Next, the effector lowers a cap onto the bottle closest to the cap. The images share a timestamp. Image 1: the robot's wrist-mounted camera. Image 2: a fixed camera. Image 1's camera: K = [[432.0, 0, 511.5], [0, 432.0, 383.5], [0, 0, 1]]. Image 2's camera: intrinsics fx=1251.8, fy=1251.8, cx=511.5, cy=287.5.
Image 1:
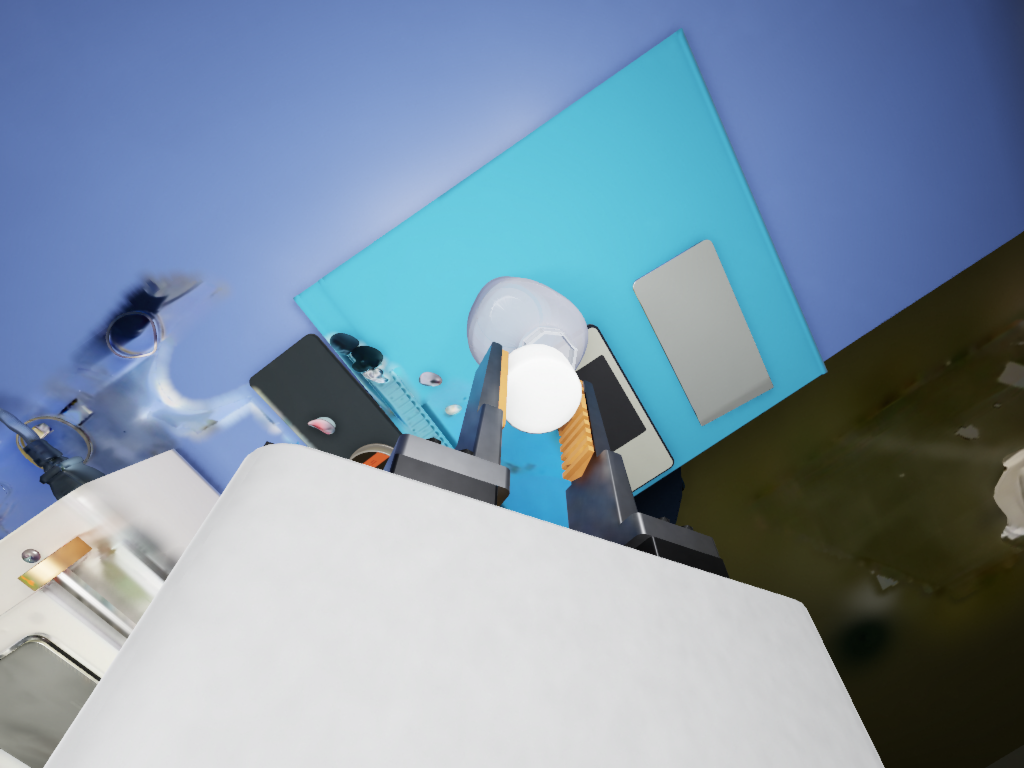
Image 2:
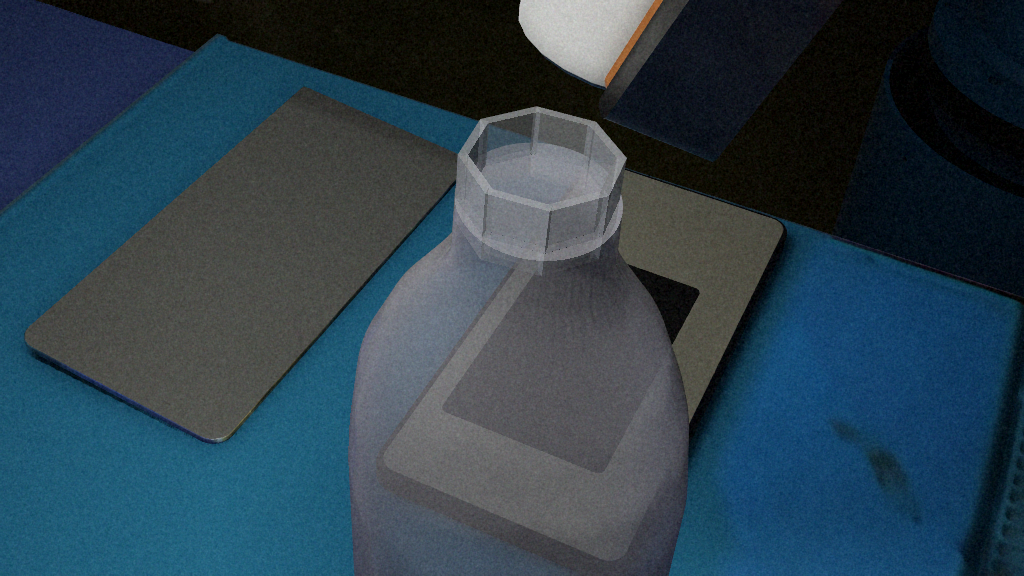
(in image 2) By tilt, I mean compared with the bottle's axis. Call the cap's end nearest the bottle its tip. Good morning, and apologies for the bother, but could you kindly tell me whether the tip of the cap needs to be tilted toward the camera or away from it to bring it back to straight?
Away
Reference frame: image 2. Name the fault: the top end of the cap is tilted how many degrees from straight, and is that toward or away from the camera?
5 degrees away from the camera
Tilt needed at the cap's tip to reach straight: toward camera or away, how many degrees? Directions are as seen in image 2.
Away, 5°
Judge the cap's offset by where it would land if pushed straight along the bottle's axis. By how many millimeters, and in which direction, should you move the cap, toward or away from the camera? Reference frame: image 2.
7.2 mm away from the camera
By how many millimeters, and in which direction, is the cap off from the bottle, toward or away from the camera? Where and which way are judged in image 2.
7.2 mm toward the camera
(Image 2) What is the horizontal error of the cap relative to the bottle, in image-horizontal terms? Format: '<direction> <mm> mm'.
right 10.1 mm
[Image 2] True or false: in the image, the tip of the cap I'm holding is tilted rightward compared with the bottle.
False
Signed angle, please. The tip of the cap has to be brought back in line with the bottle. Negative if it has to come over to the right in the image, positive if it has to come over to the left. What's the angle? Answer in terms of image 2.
-8°
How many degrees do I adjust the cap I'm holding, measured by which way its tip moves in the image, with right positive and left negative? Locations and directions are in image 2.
8°
